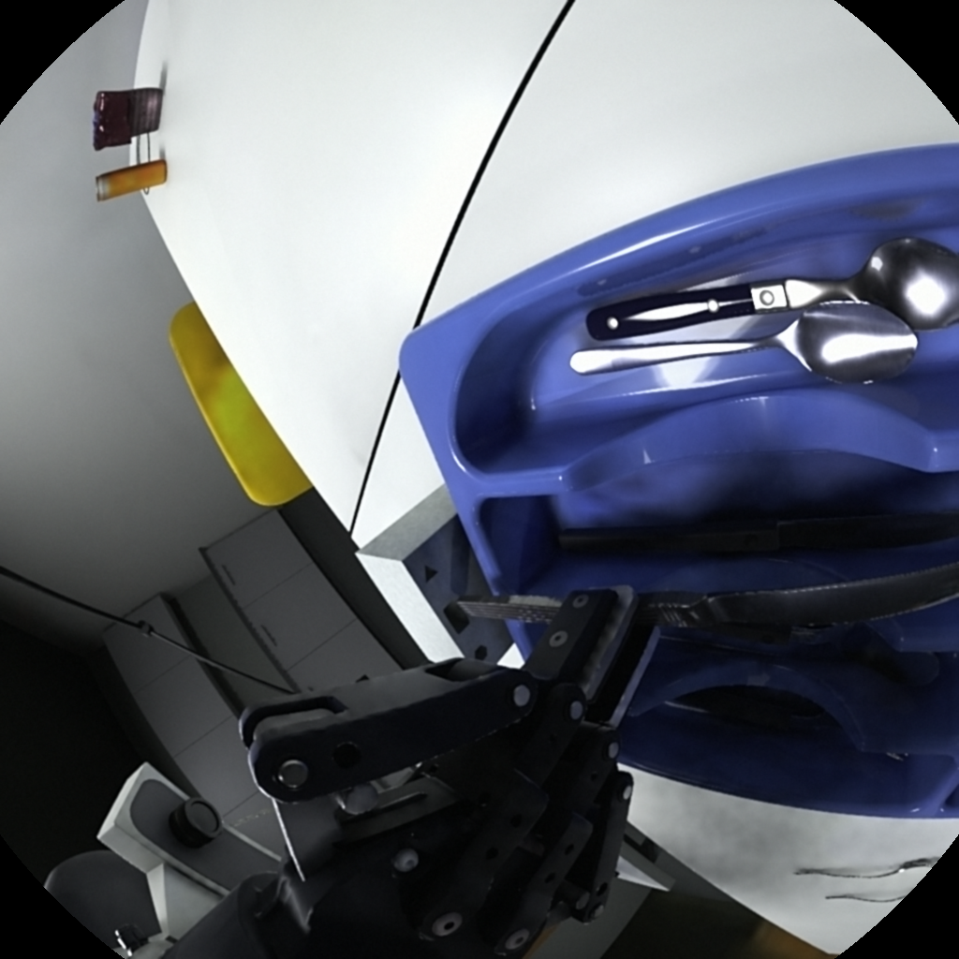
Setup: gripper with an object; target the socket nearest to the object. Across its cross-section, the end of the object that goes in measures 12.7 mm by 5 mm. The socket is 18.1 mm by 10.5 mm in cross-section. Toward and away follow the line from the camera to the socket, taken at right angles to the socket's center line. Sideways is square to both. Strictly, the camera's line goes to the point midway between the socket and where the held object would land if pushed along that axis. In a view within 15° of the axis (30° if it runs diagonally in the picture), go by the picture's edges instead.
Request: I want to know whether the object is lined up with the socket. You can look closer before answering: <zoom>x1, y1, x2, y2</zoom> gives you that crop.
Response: <zoom>420, 520, 560, 660</zoom>
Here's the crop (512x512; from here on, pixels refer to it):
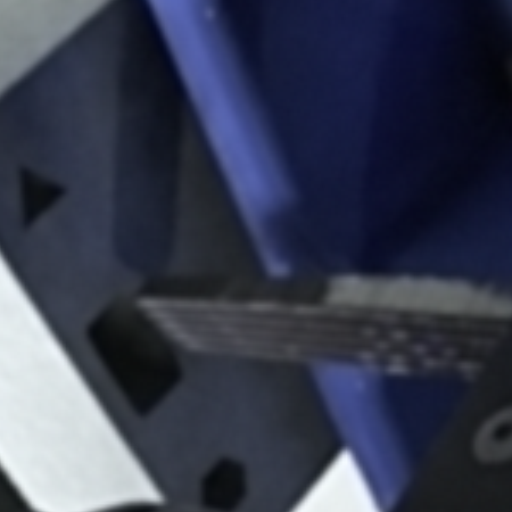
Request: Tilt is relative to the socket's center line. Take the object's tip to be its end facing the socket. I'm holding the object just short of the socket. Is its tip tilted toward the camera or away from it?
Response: Away from the camera.
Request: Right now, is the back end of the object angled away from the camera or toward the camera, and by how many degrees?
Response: Toward the camera, 8 degrees
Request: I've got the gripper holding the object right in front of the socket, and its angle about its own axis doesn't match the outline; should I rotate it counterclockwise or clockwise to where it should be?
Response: Rotate it 10° clockwise.
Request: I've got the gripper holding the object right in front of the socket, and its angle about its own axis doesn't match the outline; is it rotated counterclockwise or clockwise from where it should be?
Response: It's rotated 10° counterclockwise from where it should be.
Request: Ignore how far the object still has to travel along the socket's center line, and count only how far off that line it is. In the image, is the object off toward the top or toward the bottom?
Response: Top
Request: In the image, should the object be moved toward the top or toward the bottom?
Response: Bottom
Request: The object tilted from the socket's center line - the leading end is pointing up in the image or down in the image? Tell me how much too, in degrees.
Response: 5° down
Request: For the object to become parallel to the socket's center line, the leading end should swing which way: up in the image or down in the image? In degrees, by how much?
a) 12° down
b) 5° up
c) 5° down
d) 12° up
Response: b
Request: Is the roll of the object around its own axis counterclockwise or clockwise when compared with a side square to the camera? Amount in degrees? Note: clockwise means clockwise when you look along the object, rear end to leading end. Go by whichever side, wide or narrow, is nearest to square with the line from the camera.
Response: 34° clockwise
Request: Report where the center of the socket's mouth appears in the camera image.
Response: (136, 353)
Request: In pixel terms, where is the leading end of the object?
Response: (165, 312)
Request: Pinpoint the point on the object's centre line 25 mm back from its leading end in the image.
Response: (277, 320)
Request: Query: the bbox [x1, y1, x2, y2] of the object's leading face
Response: [129, 276, 199, 348]
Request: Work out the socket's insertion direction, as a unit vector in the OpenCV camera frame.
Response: [-0.66, 0.08, 0.74]
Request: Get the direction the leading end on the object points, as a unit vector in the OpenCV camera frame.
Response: [-0.57, 0.21, 0.79]
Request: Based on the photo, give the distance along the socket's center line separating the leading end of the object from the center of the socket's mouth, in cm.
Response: 0.69
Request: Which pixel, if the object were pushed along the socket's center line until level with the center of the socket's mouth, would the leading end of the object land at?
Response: (133, 304)
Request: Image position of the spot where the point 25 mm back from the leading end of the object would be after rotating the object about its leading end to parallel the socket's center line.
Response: (295, 342)
